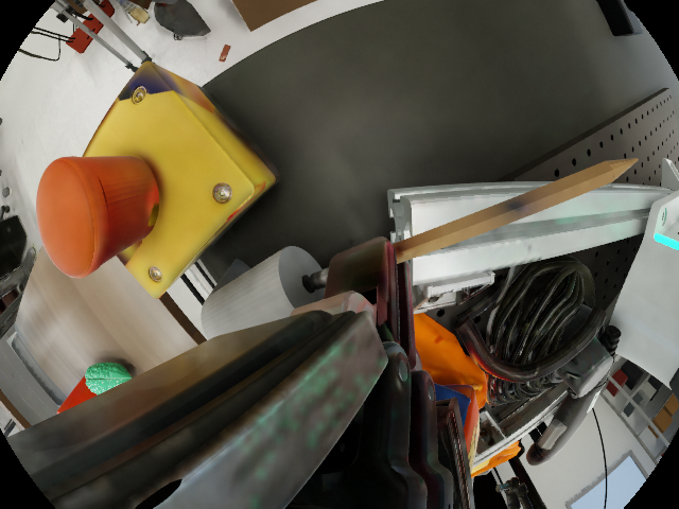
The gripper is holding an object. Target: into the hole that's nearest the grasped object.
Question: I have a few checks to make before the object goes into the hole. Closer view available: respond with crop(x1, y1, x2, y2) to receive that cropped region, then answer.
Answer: crop(260, 240, 370, 350)
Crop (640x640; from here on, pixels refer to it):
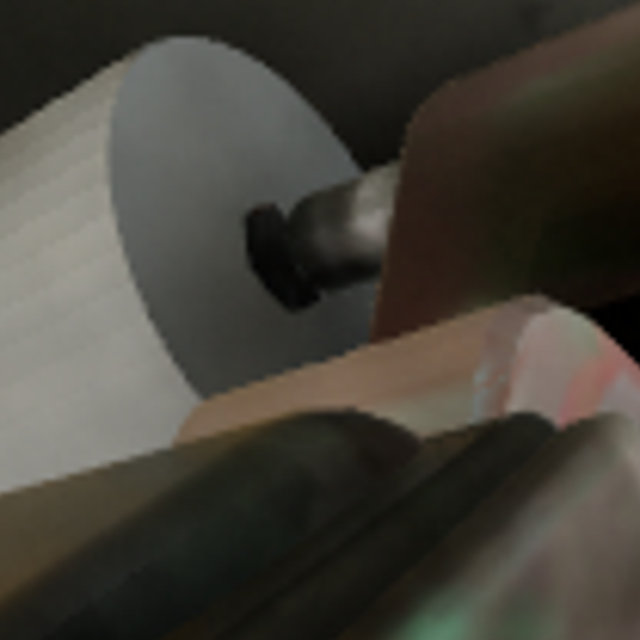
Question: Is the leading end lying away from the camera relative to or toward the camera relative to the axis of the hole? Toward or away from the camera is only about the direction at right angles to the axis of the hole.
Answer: Away
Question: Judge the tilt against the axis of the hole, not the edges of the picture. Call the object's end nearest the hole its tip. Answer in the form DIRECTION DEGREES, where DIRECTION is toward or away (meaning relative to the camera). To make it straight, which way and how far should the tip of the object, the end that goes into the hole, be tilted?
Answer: toward 7
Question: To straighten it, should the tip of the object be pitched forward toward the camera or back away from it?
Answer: The tip should be pitched forward toward the camera.
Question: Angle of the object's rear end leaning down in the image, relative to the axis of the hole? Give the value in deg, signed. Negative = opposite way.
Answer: +6
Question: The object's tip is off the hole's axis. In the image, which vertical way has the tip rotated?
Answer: Up
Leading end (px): (314, 247)
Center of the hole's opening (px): (281, 257)
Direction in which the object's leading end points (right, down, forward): [-0.81, 0.32, 0.48]
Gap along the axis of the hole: 0.0015 m
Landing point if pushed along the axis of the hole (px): (297, 255)
